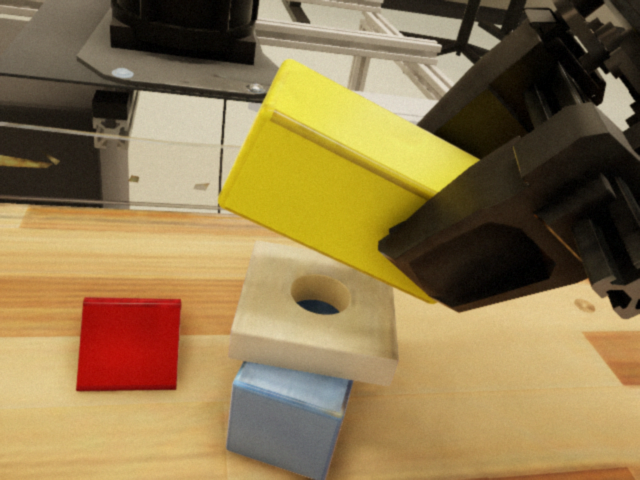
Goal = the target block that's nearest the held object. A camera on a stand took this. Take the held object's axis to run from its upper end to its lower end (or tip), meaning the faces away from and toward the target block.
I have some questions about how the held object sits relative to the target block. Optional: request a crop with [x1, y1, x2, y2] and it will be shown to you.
[140, 40, 520, 420]
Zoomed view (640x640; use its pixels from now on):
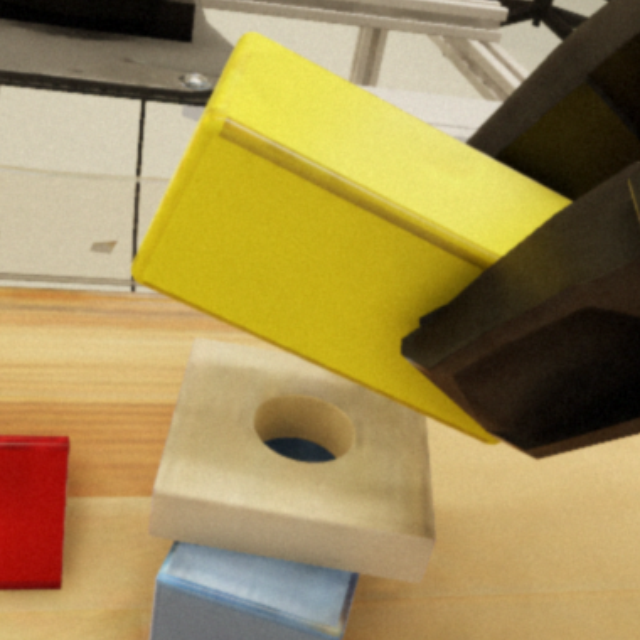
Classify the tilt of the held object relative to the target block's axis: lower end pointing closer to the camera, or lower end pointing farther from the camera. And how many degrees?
farther, 6°
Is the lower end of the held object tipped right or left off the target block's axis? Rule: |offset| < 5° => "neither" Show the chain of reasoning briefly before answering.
Lower end at x=328, y=311
20 mm back along its center line: x=393, y=217
If it were straight, that would be at x=354, y=195
The difference has a component of 43.4 px right
At about 7.03 px/mm, that's 43.4 / 7.03 = 6.2 mm
Its upper end leans asin(6.2 / 20) = 18° that way, so its lower end points left
So: left
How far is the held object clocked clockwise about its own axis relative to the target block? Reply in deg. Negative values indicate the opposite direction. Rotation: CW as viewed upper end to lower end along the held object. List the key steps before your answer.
Across its lower end, its midline runs from x=150, y=225 to x=492, y=389
Matched to the target block, that would run from x=148, y=228 to x=492, y=386
So it's rolled about 1° clockwise
So: 1
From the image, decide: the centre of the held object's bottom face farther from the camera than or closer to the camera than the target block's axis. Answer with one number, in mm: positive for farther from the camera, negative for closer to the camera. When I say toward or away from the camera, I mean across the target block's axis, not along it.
-0.3
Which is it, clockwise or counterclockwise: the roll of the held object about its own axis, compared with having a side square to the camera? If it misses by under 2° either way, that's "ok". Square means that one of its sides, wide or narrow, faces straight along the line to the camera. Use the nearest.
counterclockwise
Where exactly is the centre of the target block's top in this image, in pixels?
x=303, y=426
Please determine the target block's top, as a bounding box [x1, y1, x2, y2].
[148, 334, 439, 540]
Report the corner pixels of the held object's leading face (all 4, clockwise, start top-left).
x=172, y=177, x=490, y=333, x=495, y=453, x=124, y=282
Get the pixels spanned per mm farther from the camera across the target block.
3.7
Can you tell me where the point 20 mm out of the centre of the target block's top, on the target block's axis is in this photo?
x=324, y=329
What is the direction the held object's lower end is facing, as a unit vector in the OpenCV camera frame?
[-0.45, 0.65, 0.62]
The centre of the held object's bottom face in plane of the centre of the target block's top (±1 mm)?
no
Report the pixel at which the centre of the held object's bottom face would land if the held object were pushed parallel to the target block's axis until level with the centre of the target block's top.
x=302, y=427
